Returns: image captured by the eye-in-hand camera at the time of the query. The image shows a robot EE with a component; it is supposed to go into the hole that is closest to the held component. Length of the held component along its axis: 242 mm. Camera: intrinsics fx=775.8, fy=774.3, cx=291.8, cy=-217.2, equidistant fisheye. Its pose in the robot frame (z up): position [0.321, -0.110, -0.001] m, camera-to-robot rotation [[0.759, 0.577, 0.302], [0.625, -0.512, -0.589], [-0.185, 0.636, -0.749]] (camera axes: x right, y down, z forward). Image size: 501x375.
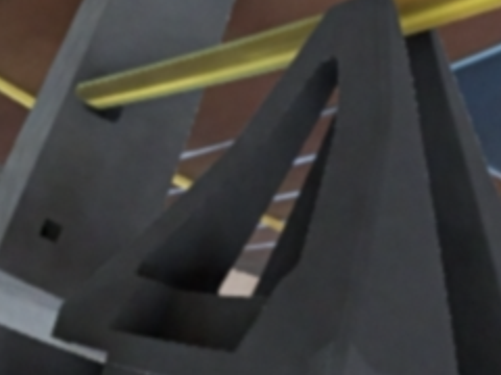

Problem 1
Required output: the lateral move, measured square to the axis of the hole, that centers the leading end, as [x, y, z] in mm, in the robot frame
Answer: [5.6, 0.0, 0.1]
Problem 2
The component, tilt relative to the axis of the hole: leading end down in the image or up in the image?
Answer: up
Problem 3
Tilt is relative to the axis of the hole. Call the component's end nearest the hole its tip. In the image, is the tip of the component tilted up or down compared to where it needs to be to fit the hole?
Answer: up
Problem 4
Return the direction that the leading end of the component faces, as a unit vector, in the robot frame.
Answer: [-0.06, -0.99, -0.09]
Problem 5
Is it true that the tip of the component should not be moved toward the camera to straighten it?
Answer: No
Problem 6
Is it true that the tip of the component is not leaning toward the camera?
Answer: Yes
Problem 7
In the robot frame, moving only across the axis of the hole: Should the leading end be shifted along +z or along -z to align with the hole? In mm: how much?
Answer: 0 mm
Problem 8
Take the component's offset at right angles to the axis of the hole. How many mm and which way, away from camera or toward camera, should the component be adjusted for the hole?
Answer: 3 mm away from the camera.
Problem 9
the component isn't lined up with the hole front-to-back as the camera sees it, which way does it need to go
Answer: back, away from the camera
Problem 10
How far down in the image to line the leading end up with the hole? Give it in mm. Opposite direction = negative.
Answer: 4
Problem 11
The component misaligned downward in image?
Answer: No
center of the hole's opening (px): (102, 105)
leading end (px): (89, 96)
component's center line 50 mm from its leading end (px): (179, 75)
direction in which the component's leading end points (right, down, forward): [-0.65, 0.42, 0.63]
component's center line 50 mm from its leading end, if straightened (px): (174, 55)
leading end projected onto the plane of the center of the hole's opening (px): (87, 97)
